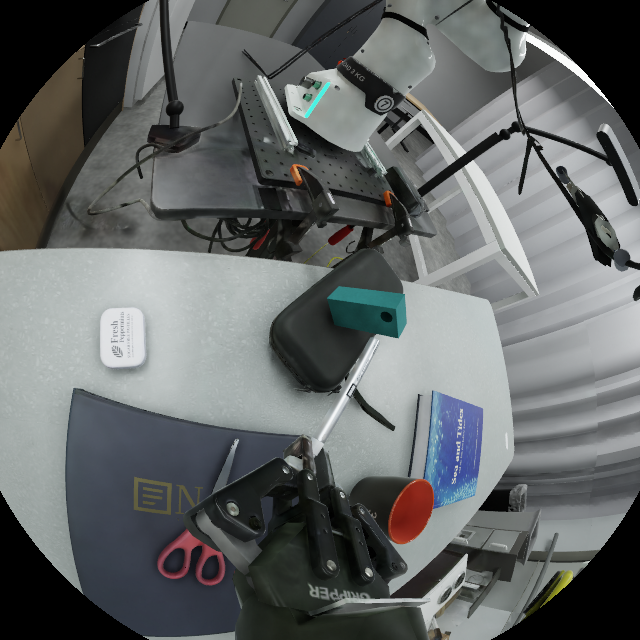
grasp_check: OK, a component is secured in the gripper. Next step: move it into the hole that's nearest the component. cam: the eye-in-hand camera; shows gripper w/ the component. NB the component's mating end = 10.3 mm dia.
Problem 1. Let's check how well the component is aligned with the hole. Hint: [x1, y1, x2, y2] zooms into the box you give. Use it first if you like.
[320, 270, 420, 370]
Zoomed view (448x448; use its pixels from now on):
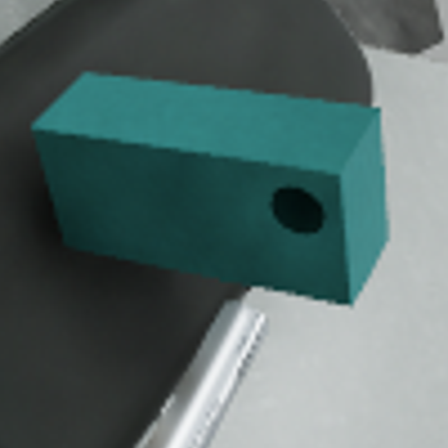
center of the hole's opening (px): (297, 210)
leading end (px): (246, 316)
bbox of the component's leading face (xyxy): [222, 299, 270, 333]
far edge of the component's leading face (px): (238, 328)
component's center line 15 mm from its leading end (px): (214, 376)
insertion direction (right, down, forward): [0.56, -0.59, 0.58]
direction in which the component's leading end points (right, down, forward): [0.51, -0.71, 0.49]
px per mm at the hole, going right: 4.8
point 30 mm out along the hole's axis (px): (236, 303)
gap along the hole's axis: 25 mm
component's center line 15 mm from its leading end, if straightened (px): (212, 368)
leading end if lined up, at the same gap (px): (247, 287)
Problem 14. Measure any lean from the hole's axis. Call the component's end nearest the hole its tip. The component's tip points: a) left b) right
a
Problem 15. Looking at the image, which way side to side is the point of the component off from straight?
Left
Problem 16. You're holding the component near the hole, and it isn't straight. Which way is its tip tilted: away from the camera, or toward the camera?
toward
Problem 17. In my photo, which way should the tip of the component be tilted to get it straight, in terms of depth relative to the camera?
Away from the camera
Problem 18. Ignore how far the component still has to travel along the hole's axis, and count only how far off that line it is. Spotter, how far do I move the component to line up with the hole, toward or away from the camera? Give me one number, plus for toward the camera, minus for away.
+7 mm
